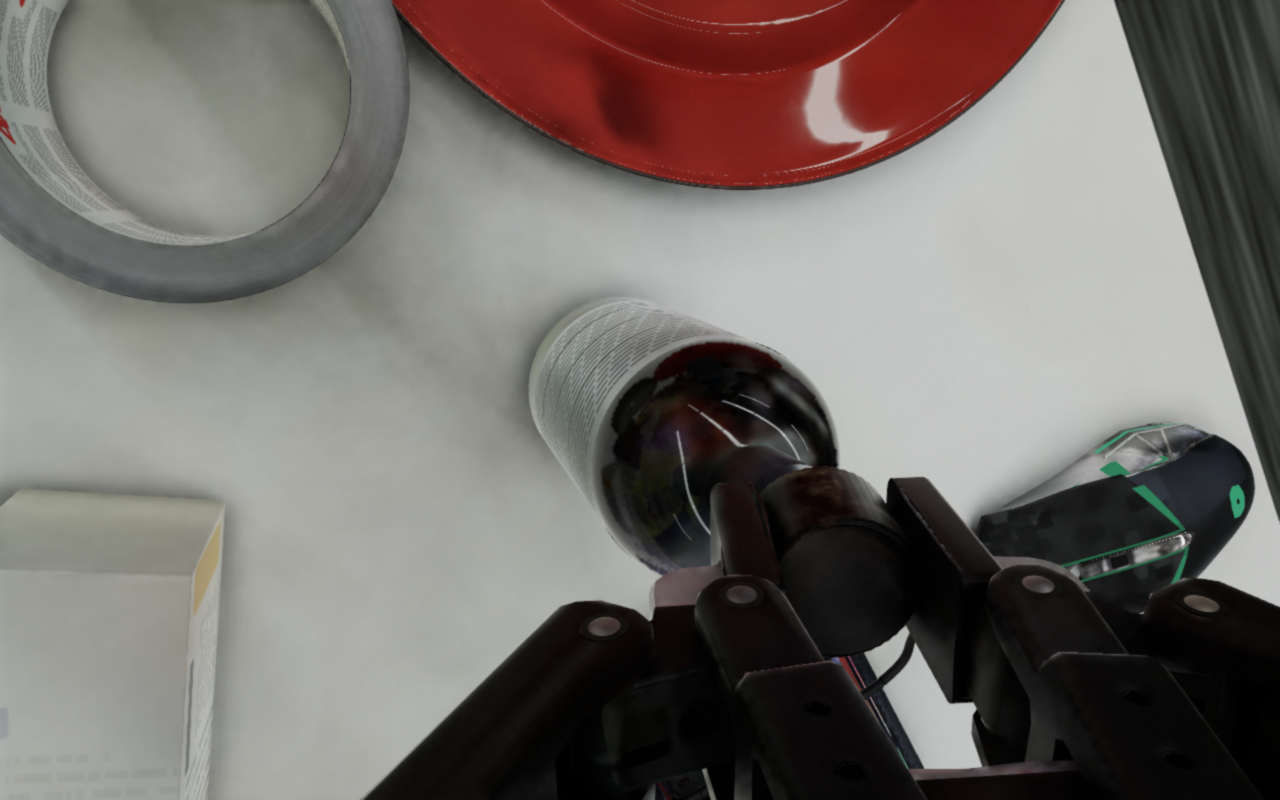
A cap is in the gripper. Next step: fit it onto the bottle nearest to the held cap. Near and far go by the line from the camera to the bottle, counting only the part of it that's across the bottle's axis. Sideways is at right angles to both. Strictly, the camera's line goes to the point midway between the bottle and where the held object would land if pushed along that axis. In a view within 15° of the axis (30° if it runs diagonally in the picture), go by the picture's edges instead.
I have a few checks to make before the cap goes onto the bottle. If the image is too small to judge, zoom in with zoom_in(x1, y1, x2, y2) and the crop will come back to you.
zoom_in(660, 360, 970, 670)
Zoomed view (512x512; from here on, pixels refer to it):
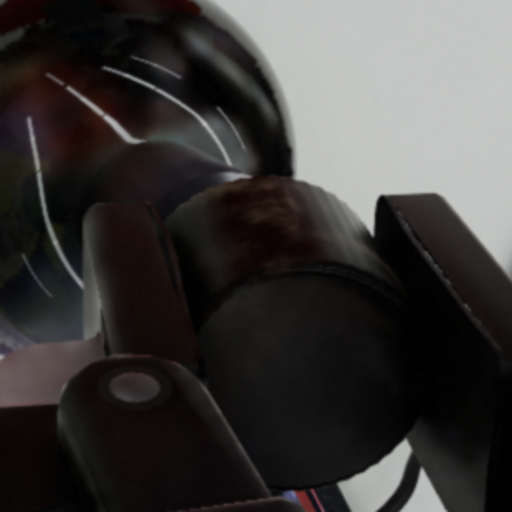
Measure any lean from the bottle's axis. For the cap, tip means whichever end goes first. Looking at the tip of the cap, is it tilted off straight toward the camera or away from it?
Away
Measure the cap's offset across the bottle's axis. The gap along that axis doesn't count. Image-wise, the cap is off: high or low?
High
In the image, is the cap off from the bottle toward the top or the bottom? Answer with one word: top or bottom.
top
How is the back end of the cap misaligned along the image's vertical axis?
Tilted down
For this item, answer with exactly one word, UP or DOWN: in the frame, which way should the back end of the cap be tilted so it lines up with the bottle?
UP
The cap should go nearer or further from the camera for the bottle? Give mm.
Further, 1.4 mm.
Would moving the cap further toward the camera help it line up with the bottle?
No
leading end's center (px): (256, 285)
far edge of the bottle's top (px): (278, 312)
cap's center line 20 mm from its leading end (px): (298, 384)
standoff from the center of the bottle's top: 11.5 mm
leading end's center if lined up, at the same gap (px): (260, 298)
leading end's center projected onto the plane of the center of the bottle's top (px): (211, 250)
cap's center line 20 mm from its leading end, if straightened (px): (350, 357)
